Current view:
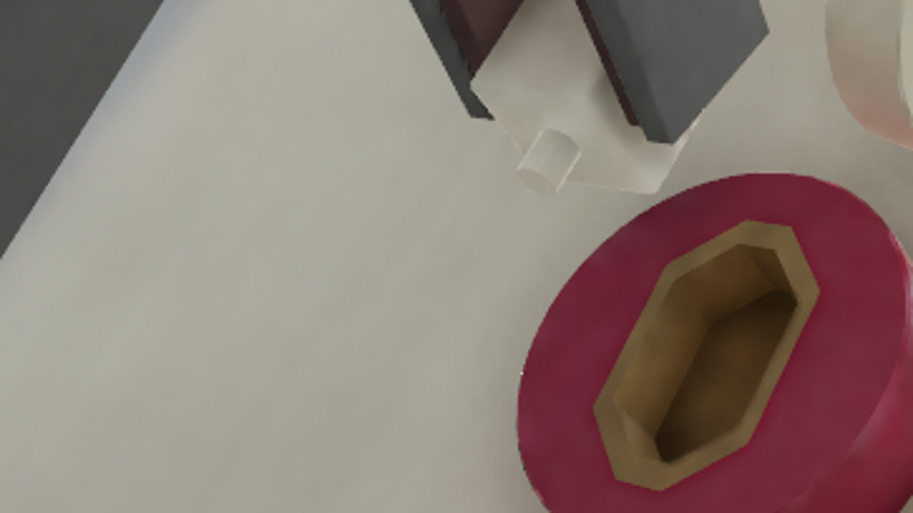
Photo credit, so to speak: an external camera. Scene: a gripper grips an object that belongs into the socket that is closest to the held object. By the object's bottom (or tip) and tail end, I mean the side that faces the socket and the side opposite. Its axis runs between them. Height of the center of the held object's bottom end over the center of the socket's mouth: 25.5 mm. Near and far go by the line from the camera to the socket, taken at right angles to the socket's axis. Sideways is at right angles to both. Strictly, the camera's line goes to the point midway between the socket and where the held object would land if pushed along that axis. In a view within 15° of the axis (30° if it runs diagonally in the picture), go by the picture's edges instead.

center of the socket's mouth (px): (705, 350)
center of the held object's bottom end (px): (632, 130)
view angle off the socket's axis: 43°
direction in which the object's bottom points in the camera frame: [0.40, 0.62, 0.67]
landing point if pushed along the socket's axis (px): (730, 253)
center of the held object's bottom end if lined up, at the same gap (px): (602, 231)

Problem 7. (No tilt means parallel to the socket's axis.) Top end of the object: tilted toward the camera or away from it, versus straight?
Away

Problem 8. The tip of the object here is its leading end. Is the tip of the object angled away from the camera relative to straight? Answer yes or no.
no

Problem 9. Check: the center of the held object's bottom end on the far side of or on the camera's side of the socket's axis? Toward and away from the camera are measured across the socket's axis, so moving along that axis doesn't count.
far side

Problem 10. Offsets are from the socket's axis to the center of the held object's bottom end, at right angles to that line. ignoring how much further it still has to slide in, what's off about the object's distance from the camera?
it's too far

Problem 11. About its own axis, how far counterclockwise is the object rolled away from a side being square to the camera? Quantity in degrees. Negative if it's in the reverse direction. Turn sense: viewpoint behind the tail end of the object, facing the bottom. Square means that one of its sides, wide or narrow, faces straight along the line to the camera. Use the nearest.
+34

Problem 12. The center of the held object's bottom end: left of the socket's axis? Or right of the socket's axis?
right

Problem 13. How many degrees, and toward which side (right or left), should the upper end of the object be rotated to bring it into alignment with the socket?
2° to the left

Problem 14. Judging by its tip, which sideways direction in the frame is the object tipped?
Left
